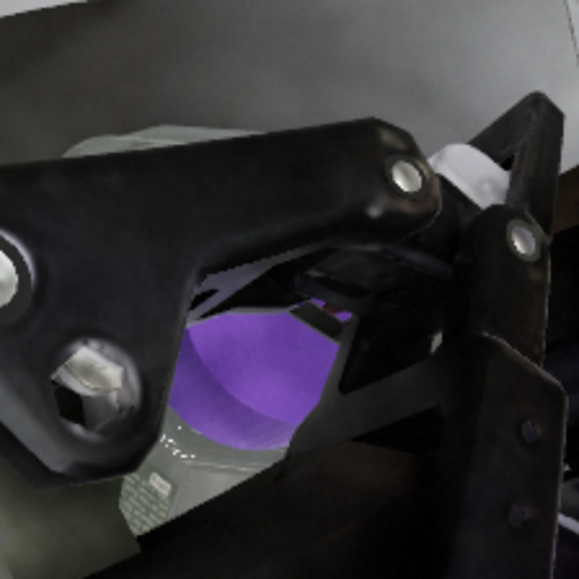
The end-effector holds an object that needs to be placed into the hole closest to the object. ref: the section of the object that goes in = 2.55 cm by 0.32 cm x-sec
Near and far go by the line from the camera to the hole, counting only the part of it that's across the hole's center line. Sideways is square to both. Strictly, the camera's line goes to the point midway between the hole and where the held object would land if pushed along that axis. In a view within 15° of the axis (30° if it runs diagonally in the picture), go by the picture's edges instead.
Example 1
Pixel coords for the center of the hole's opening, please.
[301, 307]
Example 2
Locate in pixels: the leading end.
[318, 299]
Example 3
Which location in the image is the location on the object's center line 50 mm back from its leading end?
[442, 252]
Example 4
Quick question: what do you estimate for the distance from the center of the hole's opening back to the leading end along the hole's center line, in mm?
17 mm
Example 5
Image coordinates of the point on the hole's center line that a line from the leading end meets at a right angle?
[327, 286]
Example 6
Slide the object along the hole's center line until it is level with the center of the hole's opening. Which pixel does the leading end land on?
[292, 320]
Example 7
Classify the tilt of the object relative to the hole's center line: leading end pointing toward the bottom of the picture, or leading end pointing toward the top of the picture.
Up
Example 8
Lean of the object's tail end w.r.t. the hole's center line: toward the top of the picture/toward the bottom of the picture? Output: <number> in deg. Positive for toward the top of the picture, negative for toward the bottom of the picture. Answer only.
-11.0
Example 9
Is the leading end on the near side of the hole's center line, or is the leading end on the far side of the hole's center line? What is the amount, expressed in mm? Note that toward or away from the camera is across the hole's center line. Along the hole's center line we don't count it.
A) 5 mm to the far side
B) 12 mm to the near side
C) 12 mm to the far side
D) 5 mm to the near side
D
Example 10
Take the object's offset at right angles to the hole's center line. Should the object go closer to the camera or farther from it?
Farther
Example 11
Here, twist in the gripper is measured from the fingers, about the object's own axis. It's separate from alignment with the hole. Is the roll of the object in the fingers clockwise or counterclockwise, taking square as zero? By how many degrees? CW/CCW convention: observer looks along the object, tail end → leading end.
Clockwise, 7.6°
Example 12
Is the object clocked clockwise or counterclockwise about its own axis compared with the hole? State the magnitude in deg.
Clockwise, 9.6°
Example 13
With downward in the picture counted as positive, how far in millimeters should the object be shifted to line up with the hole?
-1 mm
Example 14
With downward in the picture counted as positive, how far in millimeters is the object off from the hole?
+1 mm
